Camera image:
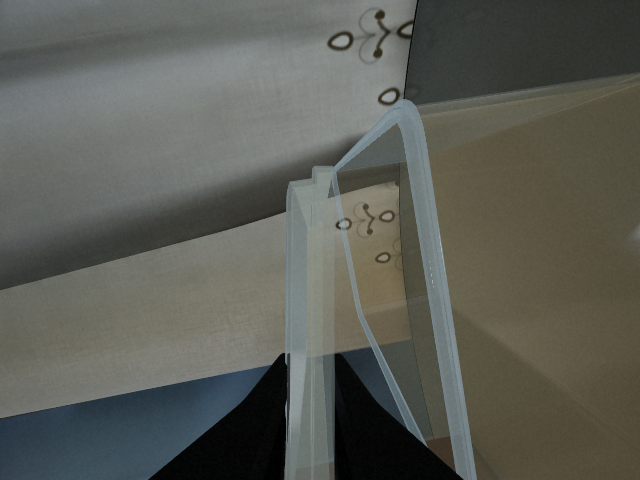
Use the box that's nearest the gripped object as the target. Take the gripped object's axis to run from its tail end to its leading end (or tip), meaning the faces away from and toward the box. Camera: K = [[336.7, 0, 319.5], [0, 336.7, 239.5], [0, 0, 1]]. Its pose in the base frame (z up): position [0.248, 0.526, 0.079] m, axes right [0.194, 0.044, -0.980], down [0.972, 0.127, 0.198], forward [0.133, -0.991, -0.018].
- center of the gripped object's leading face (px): [325, 307]
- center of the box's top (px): [365, 271]
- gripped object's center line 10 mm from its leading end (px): [306, 307]
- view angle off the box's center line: 82°
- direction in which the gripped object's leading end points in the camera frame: [1.00, 0.00, 0.01]
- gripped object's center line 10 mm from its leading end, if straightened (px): [307, 311]
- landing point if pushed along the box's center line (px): [364, 299]
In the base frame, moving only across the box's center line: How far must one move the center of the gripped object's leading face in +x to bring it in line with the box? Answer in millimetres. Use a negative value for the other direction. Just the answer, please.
-22
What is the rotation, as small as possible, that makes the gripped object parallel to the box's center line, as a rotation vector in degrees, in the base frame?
[-2, 11, 0]
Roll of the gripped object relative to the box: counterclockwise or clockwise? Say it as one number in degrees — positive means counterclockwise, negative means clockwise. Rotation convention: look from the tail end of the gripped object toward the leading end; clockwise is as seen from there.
+10
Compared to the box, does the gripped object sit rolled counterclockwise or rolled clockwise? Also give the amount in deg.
10° counterclockwise
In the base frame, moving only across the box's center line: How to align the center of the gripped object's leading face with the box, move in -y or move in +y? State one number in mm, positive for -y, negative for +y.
-27
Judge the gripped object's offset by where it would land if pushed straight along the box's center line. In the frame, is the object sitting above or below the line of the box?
Below
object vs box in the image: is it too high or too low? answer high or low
low
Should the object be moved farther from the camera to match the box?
No
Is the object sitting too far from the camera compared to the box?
Yes
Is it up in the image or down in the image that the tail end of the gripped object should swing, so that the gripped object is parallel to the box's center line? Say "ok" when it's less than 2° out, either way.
down
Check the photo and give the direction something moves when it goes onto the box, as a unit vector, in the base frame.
[0.00, 0.00, -1.00]
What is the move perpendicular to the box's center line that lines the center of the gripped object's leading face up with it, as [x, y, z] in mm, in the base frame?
[-21.6, 26.7, 0.0]
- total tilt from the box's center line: 12°
